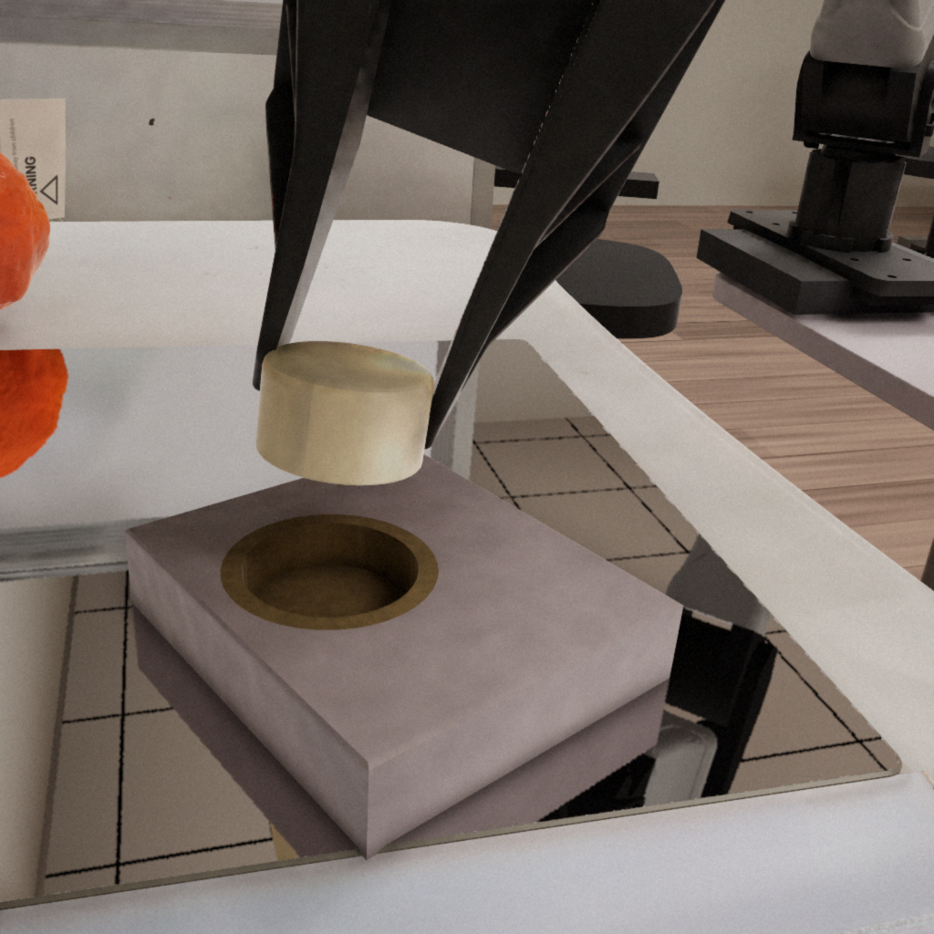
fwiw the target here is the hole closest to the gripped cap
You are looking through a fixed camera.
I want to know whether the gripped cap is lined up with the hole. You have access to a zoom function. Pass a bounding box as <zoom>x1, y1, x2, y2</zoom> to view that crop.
<zoom>130, 330, 510, 710</zoom>
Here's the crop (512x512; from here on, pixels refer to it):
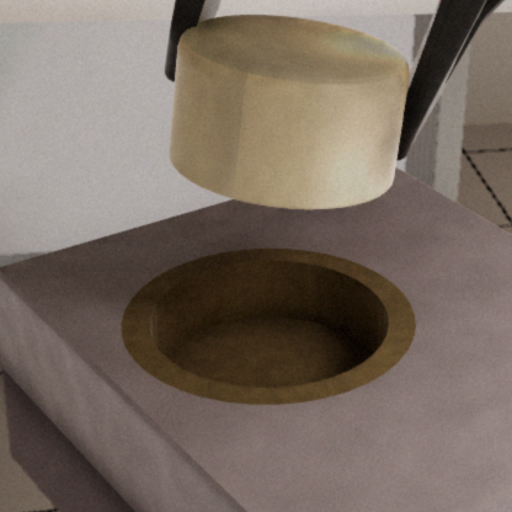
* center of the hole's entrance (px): (270, 319)
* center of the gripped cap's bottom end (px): (282, 165)
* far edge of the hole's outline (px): (271, 260)
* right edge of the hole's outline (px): (388, 318)
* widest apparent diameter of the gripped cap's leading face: 226 px
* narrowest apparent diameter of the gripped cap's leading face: 80 px
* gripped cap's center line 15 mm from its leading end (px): (295, 58)
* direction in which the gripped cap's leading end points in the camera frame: [-0.16, 0.92, 0.35]
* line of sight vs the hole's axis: 58°
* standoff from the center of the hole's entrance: 23.4 mm
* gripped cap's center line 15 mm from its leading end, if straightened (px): (283, 60)
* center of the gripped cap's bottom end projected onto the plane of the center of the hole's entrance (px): (281, 314)
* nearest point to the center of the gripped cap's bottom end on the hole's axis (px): (271, 169)
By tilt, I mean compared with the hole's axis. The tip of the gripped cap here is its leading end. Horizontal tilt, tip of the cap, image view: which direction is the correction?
Right
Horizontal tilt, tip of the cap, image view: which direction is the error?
Left
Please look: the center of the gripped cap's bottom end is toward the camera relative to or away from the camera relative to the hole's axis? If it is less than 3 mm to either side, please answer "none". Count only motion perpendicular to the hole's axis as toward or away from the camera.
none
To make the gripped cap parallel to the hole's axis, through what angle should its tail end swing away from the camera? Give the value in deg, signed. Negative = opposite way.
-4
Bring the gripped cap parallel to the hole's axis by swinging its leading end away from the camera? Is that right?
yes
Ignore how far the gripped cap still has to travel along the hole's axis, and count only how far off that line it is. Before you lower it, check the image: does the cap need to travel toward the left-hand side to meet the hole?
Yes
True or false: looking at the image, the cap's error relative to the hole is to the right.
True
